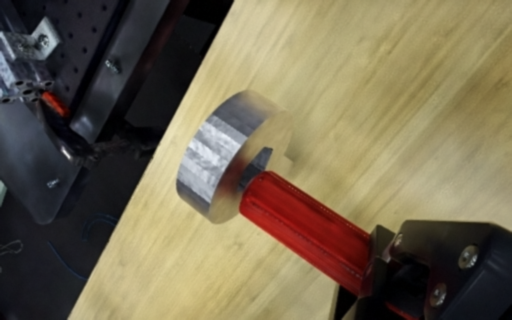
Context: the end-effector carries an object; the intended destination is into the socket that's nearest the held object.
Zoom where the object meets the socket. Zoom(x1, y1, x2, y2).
zoom(190, 110, 400, 320)
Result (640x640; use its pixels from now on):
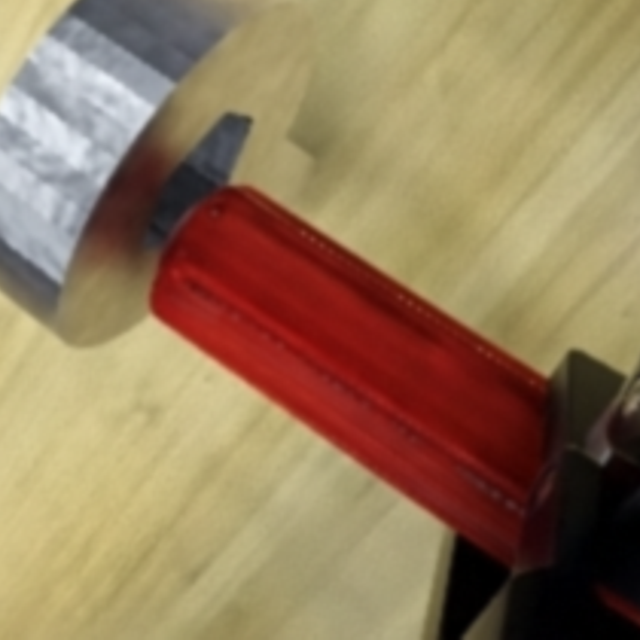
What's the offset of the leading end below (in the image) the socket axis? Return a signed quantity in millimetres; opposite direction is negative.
+9.1
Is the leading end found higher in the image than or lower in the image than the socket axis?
Lower
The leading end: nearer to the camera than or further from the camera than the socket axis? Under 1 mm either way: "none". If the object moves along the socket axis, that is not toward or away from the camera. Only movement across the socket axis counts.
Further
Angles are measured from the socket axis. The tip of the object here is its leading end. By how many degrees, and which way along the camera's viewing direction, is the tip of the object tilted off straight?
2° toward the camera
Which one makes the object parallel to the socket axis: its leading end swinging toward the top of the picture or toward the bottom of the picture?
Up
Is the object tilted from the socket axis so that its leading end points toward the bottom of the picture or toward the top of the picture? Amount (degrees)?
Down, 2 degrees
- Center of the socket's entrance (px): [198, 182]
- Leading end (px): [177, 232]
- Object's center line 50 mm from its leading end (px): [429, 403]
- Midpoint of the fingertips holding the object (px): [561, 470]
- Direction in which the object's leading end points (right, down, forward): [-0.81, -0.52, 0.28]
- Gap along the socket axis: 1.2 mm
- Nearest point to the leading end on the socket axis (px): [204, 186]
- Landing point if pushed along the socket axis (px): [171, 228]
